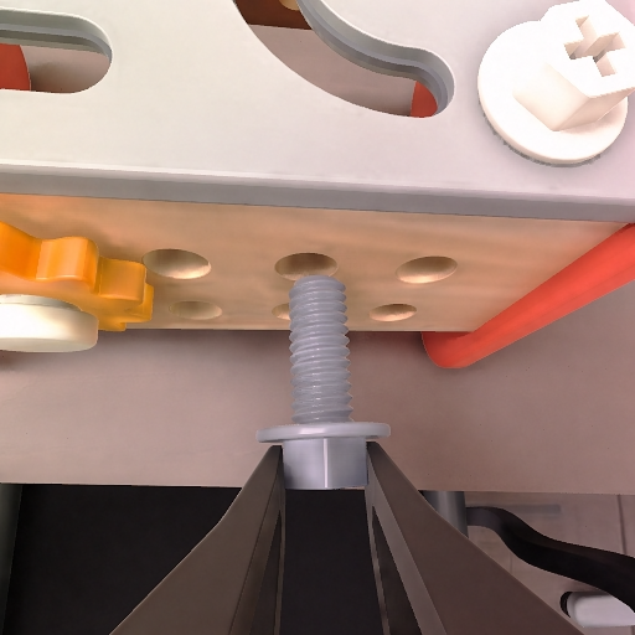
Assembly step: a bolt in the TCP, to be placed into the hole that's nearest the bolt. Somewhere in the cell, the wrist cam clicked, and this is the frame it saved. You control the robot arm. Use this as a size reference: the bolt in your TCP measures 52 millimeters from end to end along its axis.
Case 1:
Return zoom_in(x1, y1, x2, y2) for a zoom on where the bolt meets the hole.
zoom_in(150, 180, 510, 540)
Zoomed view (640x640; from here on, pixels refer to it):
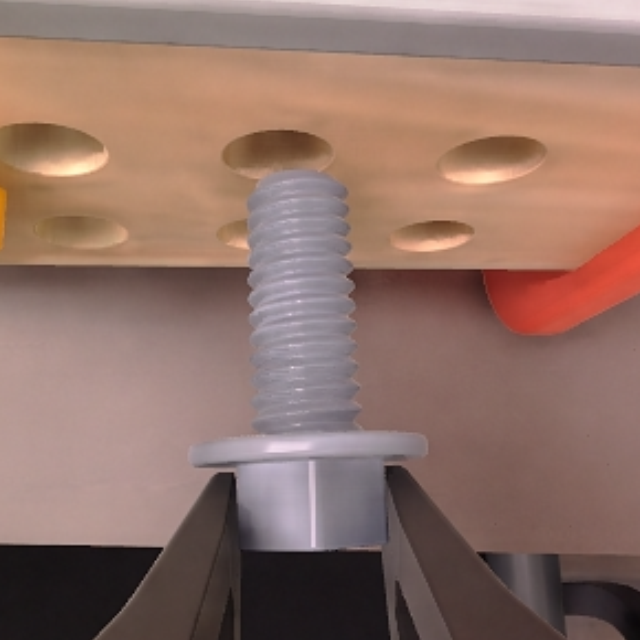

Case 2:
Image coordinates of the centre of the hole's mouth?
(277, 156)

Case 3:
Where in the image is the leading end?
(300, 185)

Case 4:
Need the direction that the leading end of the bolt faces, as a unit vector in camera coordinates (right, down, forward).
[-0.04, -0.95, 0.31]

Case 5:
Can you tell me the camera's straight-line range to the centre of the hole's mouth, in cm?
11.9 cm

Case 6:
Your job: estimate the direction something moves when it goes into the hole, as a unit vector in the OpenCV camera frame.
[-0.03, -0.94, 0.35]

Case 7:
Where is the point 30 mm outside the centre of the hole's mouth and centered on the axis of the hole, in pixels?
(282, 344)

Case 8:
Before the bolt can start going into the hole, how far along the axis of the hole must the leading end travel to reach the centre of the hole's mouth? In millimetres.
4.8 mm

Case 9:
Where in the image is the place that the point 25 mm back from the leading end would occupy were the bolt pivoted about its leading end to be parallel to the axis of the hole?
(305, 343)

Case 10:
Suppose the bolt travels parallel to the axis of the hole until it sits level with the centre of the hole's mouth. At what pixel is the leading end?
(299, 157)

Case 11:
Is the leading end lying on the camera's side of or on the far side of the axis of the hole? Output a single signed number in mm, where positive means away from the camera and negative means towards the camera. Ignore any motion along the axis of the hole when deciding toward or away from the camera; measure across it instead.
+0.7

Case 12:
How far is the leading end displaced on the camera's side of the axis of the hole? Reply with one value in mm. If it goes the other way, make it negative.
-0.7

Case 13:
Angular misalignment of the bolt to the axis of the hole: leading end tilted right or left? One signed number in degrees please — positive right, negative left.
0

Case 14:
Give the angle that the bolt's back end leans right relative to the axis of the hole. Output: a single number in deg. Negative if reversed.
0

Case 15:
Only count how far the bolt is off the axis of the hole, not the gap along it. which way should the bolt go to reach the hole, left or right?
left

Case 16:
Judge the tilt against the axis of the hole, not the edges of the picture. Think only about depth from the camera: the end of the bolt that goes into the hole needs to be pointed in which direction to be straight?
Away from the camera

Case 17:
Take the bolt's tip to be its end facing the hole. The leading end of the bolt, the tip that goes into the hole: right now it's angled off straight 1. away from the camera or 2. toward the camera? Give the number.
2
